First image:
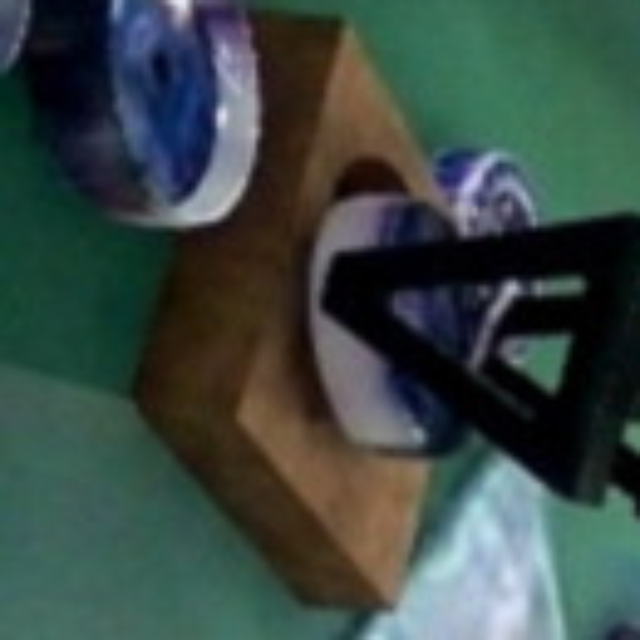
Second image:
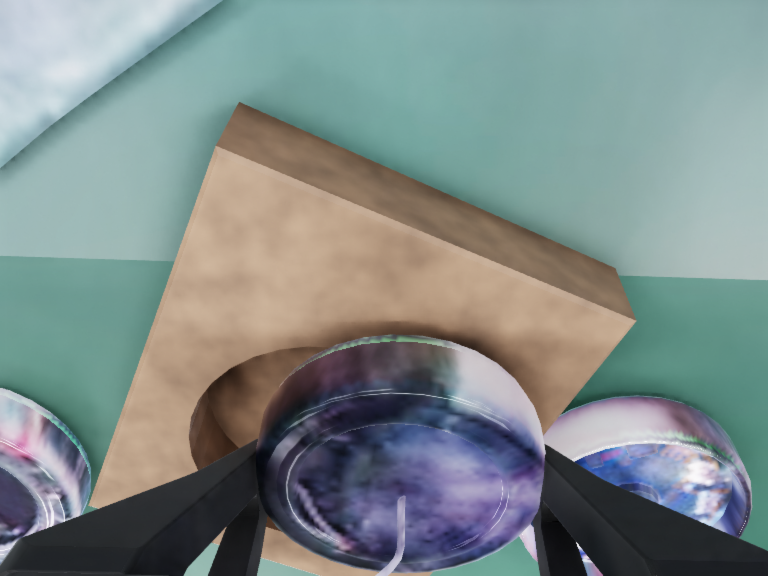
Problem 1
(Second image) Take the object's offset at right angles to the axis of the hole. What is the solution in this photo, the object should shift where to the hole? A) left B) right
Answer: A

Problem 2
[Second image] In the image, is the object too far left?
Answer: No

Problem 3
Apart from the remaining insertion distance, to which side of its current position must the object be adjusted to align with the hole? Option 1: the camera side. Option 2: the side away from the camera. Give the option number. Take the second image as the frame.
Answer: 2

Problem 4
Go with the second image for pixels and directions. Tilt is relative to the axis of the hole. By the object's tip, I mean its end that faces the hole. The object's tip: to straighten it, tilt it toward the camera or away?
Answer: Away, by 3°.

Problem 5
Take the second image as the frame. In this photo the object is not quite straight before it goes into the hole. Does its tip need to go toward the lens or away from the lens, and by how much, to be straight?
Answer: Away from the lens, 3°

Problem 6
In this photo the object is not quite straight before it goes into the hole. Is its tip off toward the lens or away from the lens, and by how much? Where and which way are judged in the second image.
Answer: Toward the lens, 3°
